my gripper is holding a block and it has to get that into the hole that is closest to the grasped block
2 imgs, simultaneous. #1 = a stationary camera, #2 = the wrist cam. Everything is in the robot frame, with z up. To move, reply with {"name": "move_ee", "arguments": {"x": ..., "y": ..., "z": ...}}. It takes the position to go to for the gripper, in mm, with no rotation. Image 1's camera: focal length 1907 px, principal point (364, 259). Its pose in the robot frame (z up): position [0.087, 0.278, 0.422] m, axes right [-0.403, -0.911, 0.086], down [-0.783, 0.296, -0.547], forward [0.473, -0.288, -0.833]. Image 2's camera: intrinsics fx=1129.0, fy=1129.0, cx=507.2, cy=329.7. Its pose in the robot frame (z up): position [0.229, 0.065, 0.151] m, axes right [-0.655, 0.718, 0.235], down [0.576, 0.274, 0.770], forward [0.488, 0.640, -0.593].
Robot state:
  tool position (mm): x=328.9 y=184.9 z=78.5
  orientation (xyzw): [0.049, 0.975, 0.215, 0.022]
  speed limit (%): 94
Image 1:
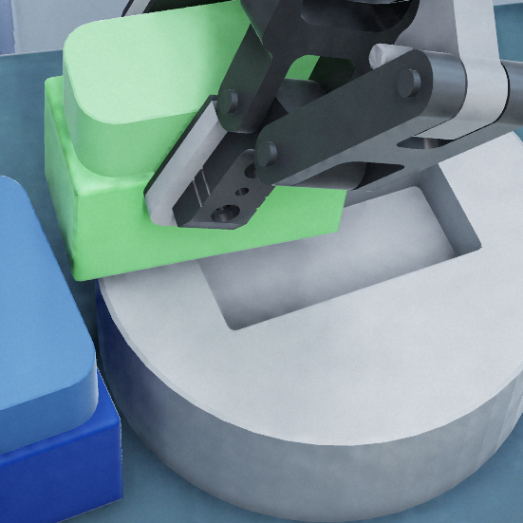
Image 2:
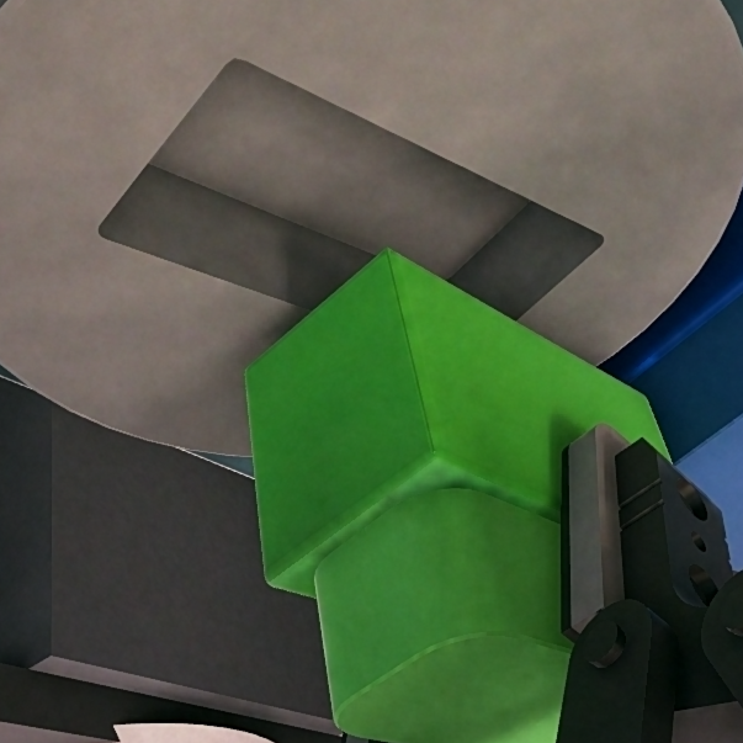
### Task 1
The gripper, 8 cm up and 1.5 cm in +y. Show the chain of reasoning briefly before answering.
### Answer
Now at x=328.9 y=184.9 z=78.5
Move by x=0.0 y=15.0 z=80.0
x: 328.9 + 0.0 = 328.9
y: 184.9 + 15.0 = 199.9
z: 78.5 + 80.0 = 158.5
So: {"name": "move_ee", "arguments": {"x": 328.9, "y": 199.9, "z": 158.5}}
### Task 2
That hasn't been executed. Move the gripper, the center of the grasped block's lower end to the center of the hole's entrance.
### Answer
{"name": "move_ee", "arguments": {"x": 312.3, "y": 155.2, "z": 73.0}}
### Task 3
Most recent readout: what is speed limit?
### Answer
94%
